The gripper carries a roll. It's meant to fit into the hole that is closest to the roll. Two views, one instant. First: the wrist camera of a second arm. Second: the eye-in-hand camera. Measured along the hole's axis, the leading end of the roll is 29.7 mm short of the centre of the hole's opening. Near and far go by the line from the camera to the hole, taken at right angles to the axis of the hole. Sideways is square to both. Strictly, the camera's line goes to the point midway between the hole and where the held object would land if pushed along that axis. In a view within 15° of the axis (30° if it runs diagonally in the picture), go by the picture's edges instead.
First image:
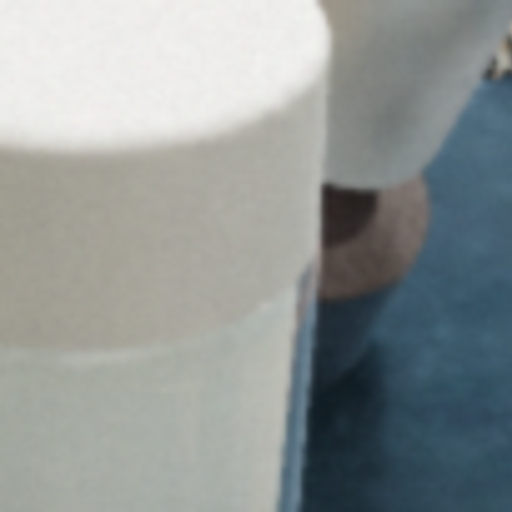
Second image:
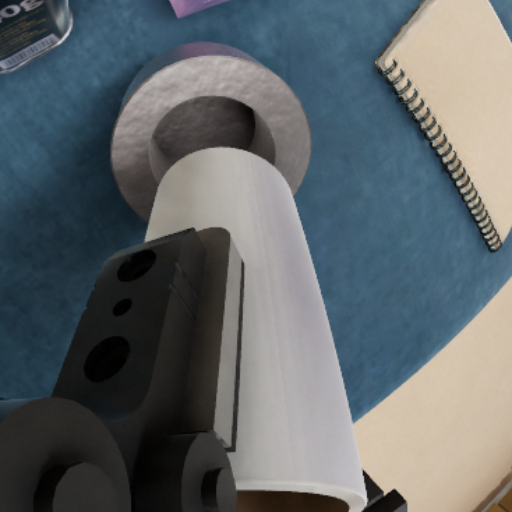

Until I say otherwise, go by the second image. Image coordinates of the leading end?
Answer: [225, 212]
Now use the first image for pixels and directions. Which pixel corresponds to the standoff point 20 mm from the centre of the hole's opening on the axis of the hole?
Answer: [312, 123]
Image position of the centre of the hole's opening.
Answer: [286, 175]
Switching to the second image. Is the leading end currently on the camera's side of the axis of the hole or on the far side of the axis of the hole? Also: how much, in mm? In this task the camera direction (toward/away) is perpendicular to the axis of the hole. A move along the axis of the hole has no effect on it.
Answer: far side, 7 mm
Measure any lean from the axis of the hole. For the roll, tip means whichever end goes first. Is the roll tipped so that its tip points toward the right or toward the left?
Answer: Its tip points toward the right.
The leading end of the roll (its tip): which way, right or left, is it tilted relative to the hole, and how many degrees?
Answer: Right, 7.3°
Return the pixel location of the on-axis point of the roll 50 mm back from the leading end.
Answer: [228, 327]
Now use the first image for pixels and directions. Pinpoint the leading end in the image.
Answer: [351, 111]
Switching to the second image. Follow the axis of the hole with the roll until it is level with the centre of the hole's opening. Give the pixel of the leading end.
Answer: [214, 173]
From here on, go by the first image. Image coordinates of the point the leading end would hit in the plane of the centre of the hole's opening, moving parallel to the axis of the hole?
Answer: [310, 188]
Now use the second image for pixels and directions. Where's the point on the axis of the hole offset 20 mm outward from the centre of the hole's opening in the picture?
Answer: [220, 179]
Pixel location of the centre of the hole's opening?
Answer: [213, 157]
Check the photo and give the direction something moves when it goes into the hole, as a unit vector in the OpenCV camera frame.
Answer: [-0.13, -0.64, 0.76]
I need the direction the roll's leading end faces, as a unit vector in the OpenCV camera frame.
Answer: [-0.01, -0.66, 0.75]
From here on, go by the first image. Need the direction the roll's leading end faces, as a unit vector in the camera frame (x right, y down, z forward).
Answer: [-0.23, 0.33, 0.92]
